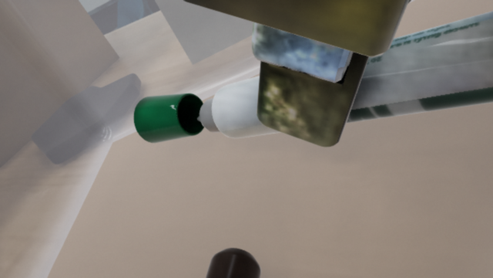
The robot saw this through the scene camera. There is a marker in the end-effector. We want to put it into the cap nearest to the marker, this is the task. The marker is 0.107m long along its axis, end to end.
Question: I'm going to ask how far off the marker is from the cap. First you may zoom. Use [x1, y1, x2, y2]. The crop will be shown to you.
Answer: [130, 50, 280, 200]
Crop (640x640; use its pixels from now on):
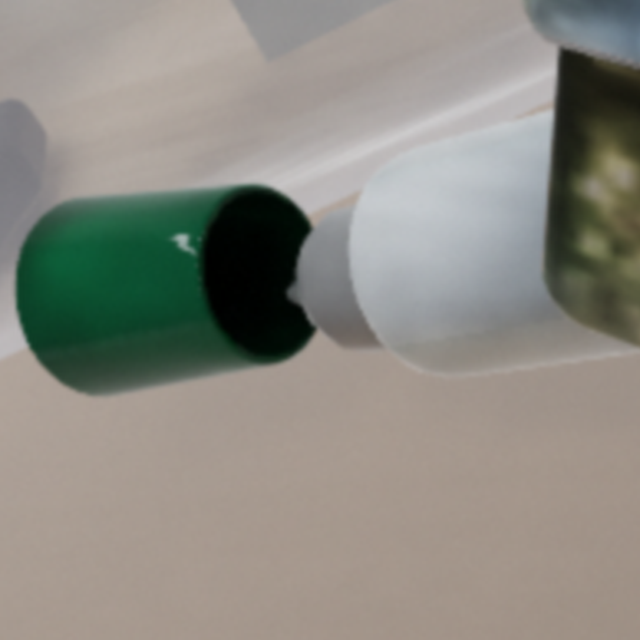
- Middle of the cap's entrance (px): [265, 274]
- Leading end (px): [291, 293]
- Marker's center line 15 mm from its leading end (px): [422, 266]
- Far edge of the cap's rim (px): [322, 267]
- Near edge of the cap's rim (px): [203, 281]
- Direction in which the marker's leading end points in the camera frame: [-0.75, 0.10, 0.65]
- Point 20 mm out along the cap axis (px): [453, 248]
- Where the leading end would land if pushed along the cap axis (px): [279, 295]
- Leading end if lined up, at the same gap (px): [277, 272]
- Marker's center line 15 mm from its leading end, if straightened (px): [429, 276]
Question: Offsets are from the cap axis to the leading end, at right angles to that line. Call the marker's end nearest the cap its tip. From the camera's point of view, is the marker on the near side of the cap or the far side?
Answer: The far side.
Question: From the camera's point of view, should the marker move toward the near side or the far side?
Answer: Toward the near side.
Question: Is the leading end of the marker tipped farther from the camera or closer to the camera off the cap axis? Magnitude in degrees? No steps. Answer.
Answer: 2.8° farther
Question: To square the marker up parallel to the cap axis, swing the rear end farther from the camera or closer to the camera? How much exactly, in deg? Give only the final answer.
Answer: 2.8° farther
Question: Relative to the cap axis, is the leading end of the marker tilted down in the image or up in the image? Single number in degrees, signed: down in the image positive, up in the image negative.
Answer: 3.2
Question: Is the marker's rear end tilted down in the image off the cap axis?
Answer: No
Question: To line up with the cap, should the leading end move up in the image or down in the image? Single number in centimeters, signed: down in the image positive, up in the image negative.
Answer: -0.19
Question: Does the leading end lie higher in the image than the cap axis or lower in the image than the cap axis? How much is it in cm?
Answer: 0.19 cm lower
